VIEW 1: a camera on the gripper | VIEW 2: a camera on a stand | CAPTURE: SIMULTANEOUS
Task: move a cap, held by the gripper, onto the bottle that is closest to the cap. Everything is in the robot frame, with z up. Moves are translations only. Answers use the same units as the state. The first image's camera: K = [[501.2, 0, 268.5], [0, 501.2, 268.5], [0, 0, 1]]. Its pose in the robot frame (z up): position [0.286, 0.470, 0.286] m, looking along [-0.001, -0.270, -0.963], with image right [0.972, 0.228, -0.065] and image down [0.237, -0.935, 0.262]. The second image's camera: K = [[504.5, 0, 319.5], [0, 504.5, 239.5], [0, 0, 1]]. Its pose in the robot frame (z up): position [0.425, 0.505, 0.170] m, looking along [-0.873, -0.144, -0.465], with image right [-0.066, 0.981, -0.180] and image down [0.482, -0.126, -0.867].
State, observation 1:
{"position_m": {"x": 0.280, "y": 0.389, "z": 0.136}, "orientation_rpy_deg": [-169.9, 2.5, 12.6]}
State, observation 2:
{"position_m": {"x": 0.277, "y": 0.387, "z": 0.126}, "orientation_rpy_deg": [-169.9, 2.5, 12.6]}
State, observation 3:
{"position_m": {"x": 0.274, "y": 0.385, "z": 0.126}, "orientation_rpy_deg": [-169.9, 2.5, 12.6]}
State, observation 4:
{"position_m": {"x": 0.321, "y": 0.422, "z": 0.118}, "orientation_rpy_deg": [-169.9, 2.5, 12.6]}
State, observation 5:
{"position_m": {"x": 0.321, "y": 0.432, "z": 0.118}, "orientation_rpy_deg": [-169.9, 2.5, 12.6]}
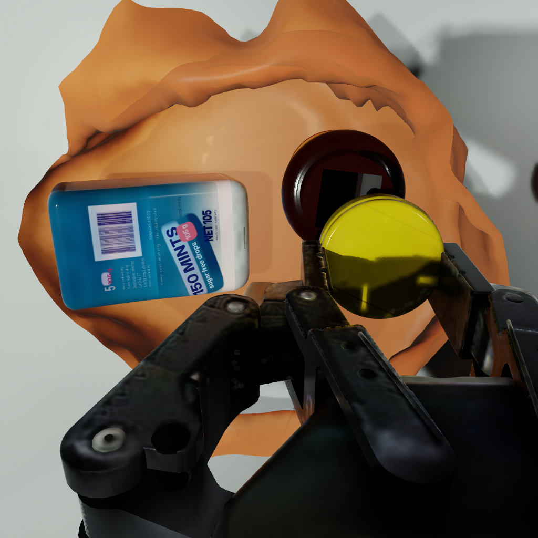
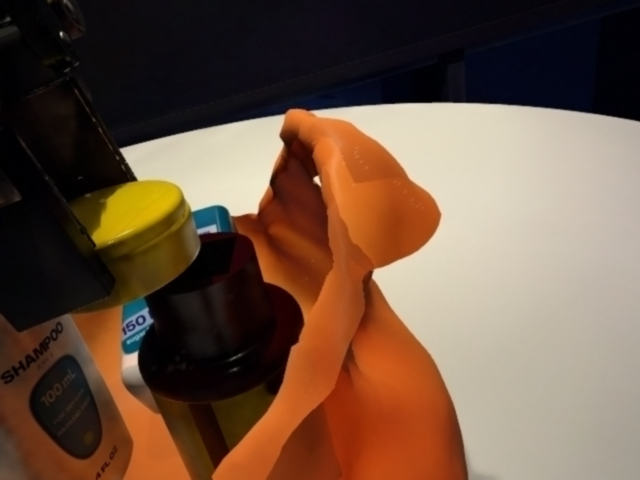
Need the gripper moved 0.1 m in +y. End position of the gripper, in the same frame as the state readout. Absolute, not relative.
{"x": 0.321, "y": 0.532, "z": 0.118}
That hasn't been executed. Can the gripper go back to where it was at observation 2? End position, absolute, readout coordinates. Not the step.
{"x": 0.277, "y": 0.387, "z": 0.126}
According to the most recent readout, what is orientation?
[-169.9, 2.5, 12.6]
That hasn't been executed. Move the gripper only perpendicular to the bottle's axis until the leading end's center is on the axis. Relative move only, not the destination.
{"x": -0.013, "y": 0.013, "z": 0.000}
